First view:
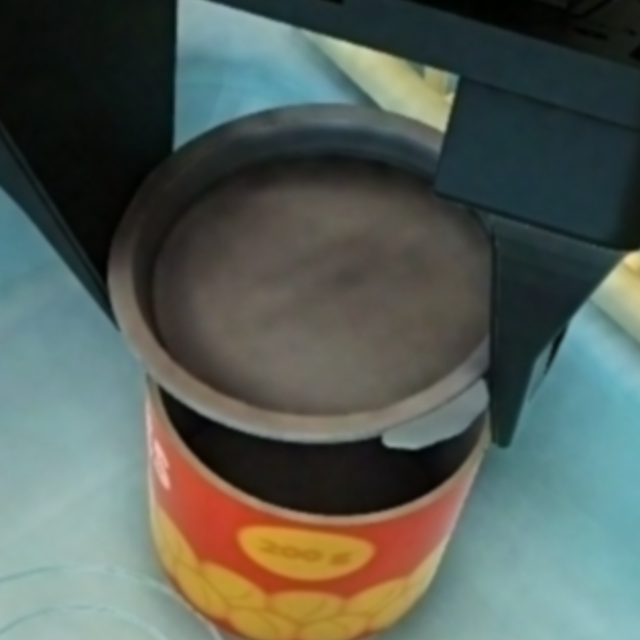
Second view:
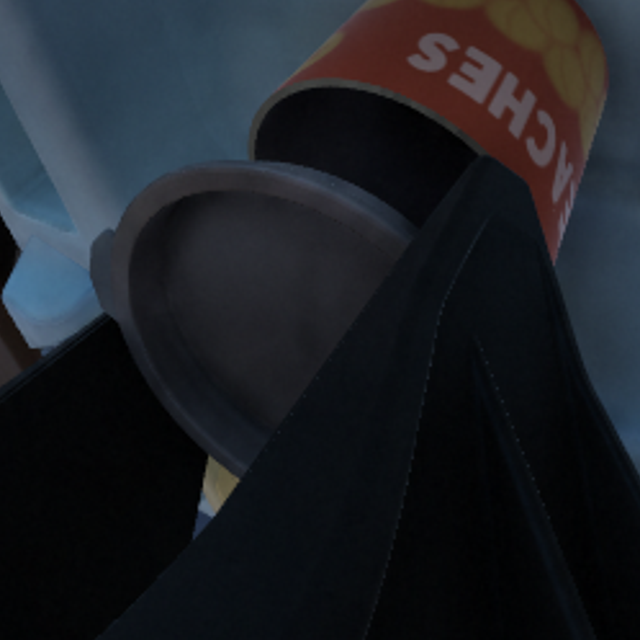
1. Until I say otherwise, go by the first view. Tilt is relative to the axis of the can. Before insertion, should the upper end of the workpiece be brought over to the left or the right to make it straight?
right
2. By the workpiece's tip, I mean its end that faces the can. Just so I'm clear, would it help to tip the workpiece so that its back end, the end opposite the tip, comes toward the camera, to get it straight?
No
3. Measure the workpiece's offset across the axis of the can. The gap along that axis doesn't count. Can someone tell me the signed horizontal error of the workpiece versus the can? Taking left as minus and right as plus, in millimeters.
-2.5 mm
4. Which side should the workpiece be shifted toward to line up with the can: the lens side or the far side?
the far side
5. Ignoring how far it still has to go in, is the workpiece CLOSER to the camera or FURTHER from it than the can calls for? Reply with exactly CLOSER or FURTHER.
CLOSER
